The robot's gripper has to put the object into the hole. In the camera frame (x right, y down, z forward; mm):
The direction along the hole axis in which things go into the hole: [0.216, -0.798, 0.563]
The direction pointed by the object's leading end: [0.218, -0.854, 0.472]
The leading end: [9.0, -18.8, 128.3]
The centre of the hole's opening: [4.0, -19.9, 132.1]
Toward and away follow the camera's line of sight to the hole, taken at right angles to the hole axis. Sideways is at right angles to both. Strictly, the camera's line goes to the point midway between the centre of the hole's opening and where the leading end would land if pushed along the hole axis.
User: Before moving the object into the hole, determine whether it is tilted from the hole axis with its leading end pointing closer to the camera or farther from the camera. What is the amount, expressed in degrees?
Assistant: 6.1° closer
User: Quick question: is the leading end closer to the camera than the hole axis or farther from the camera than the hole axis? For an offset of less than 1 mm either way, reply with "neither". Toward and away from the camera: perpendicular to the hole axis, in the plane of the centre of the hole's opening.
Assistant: Closer
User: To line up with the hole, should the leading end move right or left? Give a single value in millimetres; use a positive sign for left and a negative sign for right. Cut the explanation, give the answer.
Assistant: +5.2
